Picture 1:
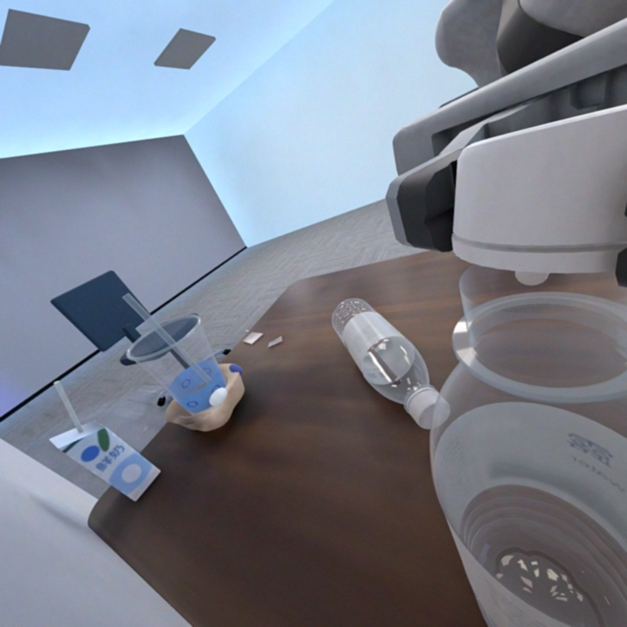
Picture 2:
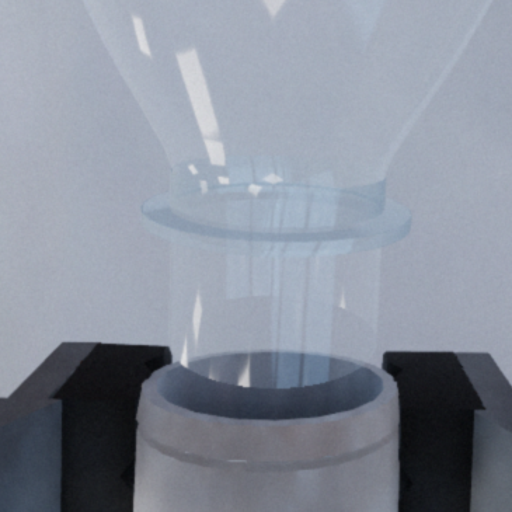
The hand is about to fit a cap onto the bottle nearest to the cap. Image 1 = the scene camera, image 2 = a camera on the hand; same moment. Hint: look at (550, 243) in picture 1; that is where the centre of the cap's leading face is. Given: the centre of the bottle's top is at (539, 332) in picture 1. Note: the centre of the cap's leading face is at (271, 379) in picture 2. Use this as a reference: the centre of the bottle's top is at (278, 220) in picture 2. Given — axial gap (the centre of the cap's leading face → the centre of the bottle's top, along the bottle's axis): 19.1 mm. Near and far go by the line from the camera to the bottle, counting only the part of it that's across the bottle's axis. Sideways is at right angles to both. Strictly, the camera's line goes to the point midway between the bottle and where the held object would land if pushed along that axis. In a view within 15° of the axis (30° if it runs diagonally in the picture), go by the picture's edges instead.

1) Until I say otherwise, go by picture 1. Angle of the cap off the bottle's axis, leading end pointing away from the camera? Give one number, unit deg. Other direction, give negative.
-10
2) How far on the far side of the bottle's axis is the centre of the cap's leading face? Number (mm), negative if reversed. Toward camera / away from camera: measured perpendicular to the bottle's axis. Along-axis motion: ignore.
+2.1
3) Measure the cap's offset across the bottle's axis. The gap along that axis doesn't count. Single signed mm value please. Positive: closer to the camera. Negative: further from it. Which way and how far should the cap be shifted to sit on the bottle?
2.1
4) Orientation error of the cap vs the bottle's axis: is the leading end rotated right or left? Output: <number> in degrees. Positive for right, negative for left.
-8
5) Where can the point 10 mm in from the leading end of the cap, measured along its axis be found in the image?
(562, 182)
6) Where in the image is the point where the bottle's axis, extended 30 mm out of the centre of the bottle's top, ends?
(537, 188)
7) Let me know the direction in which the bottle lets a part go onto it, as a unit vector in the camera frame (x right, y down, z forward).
[0.40, 0.80, 0.44]
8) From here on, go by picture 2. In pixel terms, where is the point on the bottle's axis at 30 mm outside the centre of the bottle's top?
(269, 451)
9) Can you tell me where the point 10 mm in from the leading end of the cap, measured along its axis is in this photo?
(268, 468)
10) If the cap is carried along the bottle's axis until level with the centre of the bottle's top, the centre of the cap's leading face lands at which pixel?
(277, 226)
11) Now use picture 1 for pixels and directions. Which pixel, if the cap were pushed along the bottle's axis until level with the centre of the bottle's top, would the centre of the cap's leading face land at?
(549, 326)
